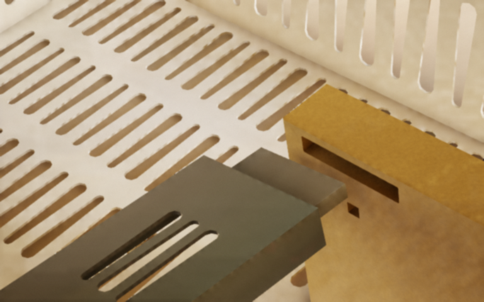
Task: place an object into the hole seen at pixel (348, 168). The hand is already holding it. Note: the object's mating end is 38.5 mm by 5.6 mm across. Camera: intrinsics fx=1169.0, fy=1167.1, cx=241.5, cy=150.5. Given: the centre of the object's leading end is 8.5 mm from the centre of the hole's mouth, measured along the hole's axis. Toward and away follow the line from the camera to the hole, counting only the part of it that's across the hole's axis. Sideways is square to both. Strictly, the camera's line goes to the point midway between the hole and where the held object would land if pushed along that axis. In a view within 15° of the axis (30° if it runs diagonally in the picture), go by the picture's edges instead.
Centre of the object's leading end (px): (302, 171)
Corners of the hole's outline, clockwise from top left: (301, 135), (398, 187), (399, 203), (303, 151)
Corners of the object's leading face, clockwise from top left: (260, 146), (345, 183), (348, 198), (263, 160)
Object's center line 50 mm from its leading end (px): (183, 256)
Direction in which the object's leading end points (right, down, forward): [0.73, -0.49, 0.48]
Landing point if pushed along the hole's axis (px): (321, 156)

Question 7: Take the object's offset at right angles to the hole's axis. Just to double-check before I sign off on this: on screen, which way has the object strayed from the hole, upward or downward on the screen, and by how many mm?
Upward, 8.5 mm

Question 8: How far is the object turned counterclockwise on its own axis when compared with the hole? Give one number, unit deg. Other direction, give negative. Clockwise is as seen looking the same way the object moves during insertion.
9.2

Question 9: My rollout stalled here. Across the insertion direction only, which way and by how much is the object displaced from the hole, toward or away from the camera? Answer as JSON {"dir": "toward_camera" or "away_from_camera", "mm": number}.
{"dir": "away_from_camera", "mm": 8.5}

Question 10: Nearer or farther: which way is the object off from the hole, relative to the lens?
Farther

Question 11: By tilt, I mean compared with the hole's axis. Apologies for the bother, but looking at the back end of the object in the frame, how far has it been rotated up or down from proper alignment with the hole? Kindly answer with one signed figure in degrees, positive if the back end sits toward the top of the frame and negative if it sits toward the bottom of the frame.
+3.2°

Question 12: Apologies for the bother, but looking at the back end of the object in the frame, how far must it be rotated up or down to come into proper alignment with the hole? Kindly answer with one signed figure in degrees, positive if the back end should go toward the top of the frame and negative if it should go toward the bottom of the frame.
-3.2°
